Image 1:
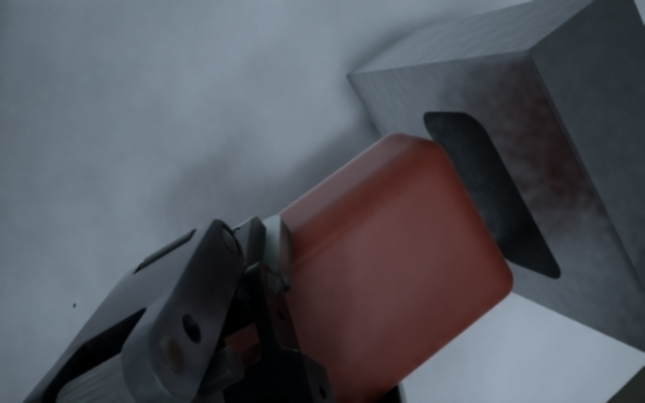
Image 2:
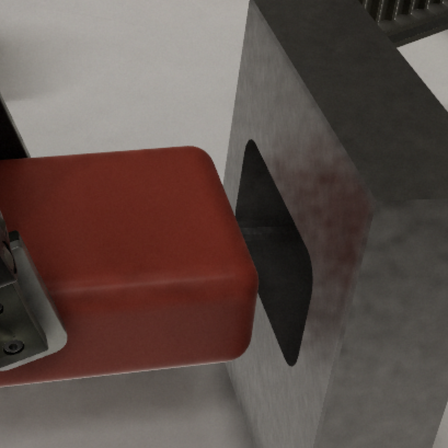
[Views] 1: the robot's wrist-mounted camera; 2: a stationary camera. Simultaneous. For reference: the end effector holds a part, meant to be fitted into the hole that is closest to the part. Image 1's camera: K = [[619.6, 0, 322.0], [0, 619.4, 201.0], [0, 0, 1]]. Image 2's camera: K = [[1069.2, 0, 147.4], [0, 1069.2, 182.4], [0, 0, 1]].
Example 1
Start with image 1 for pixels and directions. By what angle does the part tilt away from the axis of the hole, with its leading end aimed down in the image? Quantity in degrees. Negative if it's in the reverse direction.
+1

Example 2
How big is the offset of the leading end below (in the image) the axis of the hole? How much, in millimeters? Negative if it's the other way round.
-3.6

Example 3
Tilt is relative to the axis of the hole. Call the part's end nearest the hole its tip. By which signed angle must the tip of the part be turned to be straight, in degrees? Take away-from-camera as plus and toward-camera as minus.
+3°

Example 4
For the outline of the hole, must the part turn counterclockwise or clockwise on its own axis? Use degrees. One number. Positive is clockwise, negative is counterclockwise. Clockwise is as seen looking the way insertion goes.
-3

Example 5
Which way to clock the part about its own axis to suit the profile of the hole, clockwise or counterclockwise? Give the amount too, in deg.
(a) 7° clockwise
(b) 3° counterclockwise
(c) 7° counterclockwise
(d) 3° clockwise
b
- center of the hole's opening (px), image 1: (489, 195)
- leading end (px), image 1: (461, 204)
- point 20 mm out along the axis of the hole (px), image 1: (446, 229)
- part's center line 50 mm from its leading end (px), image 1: (345, 292)
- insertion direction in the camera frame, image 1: [0.79, -0.59, 0.18]
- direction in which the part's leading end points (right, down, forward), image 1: [0.80, -0.59, 0.13]
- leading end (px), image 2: (232, 246)
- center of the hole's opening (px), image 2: (269, 247)
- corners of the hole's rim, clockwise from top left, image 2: (248, 128), (317, 269), (293, 380), (232, 230)
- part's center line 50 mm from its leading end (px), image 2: (59, 262)
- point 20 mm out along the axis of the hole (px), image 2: (201, 250)
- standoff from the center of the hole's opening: 10.1 mm
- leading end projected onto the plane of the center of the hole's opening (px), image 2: (265, 244)
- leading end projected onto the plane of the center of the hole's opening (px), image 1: (483, 186)
